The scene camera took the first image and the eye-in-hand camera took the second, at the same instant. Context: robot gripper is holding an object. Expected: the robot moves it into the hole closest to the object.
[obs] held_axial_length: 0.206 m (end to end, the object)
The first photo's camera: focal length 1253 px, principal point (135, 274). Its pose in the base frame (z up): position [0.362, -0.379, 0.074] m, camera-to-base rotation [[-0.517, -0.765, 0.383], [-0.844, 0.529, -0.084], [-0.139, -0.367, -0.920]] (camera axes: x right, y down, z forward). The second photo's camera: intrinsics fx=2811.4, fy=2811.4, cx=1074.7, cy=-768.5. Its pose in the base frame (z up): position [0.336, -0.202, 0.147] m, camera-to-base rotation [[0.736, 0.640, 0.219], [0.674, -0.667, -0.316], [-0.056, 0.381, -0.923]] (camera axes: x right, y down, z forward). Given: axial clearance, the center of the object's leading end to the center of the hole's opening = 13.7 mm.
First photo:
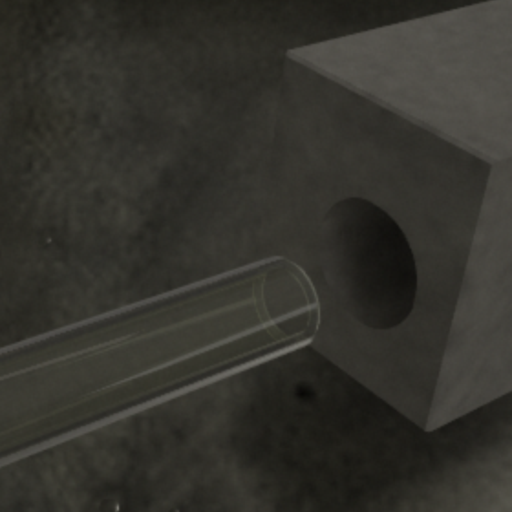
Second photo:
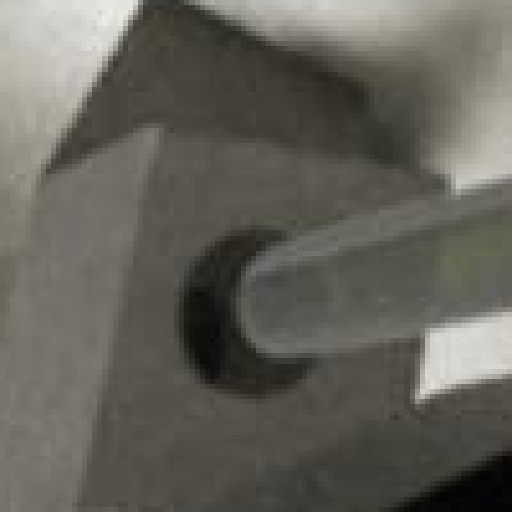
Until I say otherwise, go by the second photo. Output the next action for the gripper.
It's lined up and straight, so guide it straight in.
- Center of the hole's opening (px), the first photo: (366, 263)
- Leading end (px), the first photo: (288, 301)
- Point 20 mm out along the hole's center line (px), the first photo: (234, 314)
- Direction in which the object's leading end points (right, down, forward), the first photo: [0.80, -0.26, 0.54]
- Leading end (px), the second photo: (288, 300)
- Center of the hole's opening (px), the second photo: (256, 312)
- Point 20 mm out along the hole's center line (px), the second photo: (330, 289)
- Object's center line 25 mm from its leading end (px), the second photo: (388, 275)
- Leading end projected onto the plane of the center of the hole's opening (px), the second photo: (239, 316)
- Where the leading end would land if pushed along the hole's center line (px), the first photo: (377, 266)
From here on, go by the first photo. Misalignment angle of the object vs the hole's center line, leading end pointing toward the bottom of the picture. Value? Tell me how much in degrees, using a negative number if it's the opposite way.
1
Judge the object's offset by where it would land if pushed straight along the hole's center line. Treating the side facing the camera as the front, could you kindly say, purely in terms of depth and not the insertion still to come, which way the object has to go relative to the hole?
Toward the back
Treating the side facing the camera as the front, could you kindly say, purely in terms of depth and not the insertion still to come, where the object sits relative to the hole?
In front of it
